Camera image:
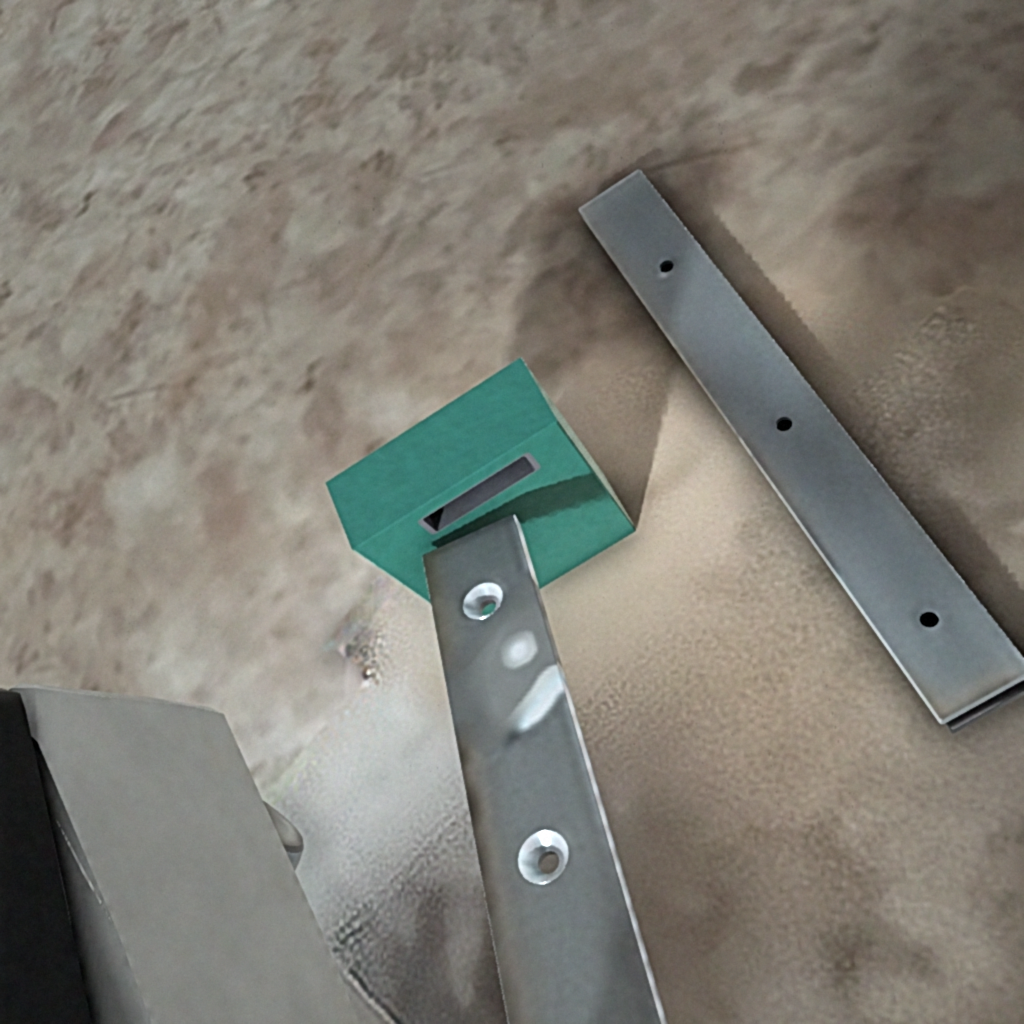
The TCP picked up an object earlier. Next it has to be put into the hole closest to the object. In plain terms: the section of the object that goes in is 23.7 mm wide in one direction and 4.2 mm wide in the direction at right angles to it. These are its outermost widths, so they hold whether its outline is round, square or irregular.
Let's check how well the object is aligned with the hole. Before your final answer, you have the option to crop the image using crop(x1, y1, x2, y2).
crop(200, 450, 750, 1000)
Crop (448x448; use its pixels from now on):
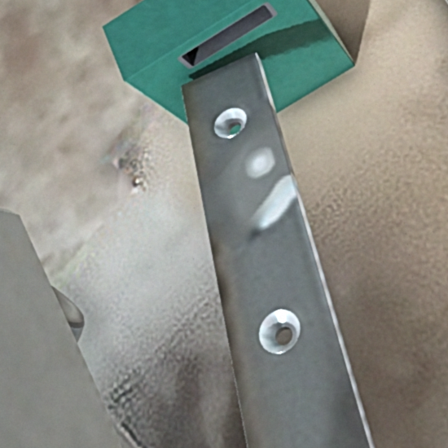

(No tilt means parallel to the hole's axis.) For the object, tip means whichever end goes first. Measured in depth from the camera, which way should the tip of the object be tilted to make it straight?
Toward the camera

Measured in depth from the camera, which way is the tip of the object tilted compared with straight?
Away from the camera

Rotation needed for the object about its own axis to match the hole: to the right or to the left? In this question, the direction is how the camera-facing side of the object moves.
Left

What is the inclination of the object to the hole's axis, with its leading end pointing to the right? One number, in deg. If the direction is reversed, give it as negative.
8.3

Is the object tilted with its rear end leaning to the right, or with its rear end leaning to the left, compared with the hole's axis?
Left

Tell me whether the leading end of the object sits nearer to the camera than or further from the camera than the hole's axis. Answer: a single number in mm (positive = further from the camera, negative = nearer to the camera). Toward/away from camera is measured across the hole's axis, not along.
8.5

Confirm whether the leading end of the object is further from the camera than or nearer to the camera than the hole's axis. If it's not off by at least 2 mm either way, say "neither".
Further
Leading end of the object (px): (220, 72)
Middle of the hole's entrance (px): (227, 36)
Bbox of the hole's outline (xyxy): [180, 4, 274, 66]
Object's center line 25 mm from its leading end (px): (236, 138)
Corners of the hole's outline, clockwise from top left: (180, 56), (264, 4), (274, 16), (192, 66)
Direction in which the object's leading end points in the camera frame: [-0.19, -0.67, 0.72]
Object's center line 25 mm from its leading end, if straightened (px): (255, 145)
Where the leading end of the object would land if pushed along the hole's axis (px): (214, 60)
